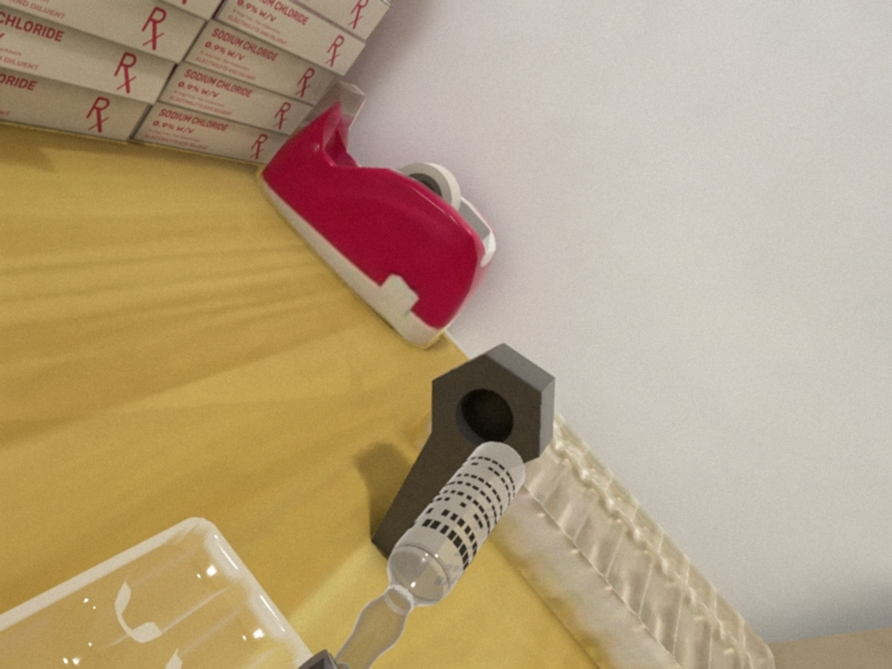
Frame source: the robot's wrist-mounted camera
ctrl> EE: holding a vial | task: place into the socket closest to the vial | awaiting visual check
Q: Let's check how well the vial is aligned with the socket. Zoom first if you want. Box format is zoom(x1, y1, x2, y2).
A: zoom(320, 320, 630, 630)
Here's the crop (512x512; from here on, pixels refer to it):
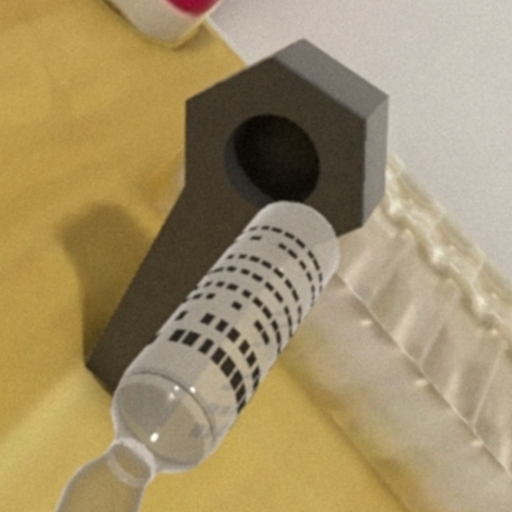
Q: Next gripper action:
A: Tilt the vial's tail end 6.8 degrees to the right and 12.6 degrees toward the top of the picture, pivoting on its leading end. Shift the vial 8.1 mm to the left and 11.8 mm toward the top of the picture. Then push it straight in.
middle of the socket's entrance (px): (271, 163)
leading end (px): (298, 239)
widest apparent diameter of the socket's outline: 101 px
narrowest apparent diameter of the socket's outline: 91 px
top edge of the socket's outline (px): (271, 114)
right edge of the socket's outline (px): (319, 168)
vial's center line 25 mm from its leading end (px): (241, 315)
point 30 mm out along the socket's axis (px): (217, 210)
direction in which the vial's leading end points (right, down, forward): [0.46, -0.36, 0.81]
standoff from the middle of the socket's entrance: 7.9 mm
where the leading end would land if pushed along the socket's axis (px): (310, 225)
